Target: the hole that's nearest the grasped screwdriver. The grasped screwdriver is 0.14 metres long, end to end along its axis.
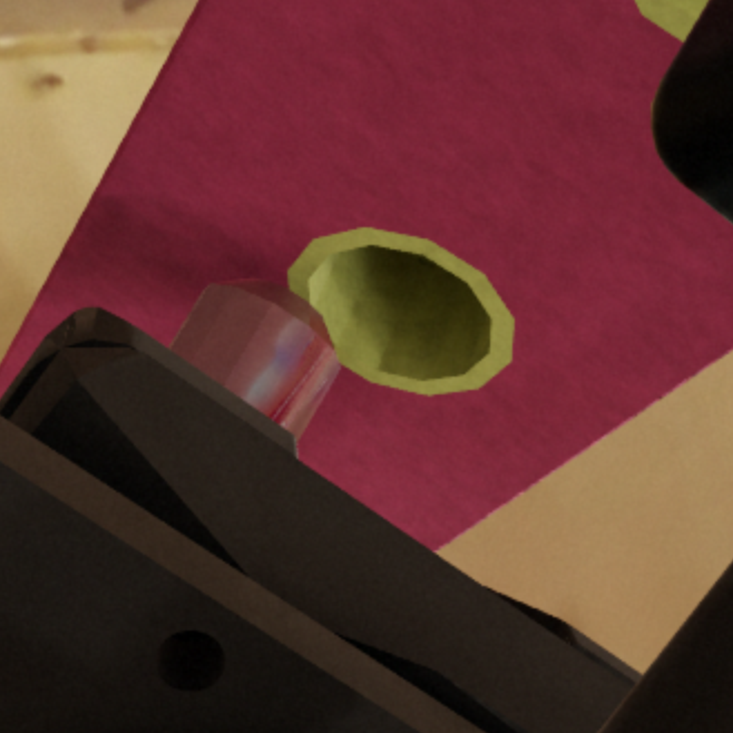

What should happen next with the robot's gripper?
Swing the grasped screwdriver's rear end 6° right and 20° towards the camera, pivoting on its leading end. Shift the grasped screwdriver 14.1 mm right and 1.9 mm away from the camera. Then guide it straight in.
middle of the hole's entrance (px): [398, 315]
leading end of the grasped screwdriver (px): [286, 304]
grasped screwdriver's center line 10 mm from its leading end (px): [248, 367]
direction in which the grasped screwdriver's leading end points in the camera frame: [0.51, -0.85, 0.15]
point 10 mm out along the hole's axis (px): [374, 371]
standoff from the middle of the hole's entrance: 7.4 mm
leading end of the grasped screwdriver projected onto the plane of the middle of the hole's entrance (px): [306, 264]
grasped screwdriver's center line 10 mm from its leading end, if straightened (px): [258, 360]
